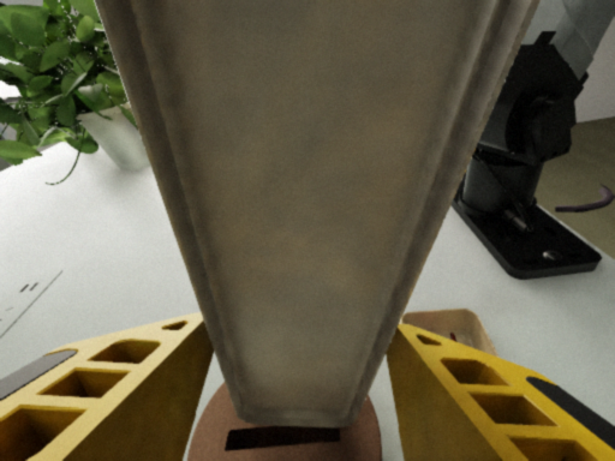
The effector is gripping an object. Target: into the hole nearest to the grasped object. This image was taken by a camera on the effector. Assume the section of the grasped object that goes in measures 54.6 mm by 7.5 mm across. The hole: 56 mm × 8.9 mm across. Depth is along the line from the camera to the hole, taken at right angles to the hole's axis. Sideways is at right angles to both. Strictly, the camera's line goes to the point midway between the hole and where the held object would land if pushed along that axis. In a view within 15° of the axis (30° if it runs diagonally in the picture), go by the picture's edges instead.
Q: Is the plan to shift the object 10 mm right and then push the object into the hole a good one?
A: No. That move goes the wrong way. Swing the object's top 8 deg left and 10 deg away from the camera, pivoting on its leading end. Turn it 3 deg counterclockwise, as seen from its top. Move the object 10 mm left. Then slide it straight in.
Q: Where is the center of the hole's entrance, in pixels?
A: (282, 435)
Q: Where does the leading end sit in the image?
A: (297, 417)
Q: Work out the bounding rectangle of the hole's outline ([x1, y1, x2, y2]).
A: [224, 419, 340, 451]
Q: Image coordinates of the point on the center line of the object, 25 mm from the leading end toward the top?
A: (298, 398)
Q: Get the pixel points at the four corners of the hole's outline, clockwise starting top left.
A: (228, 430), (338, 419), (340, 441), (224, 451)
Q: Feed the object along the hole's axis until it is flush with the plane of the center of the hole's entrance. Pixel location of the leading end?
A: (298, 422)
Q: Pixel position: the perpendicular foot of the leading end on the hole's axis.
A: (279, 431)
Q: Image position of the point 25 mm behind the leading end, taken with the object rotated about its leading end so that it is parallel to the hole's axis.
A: (286, 393)
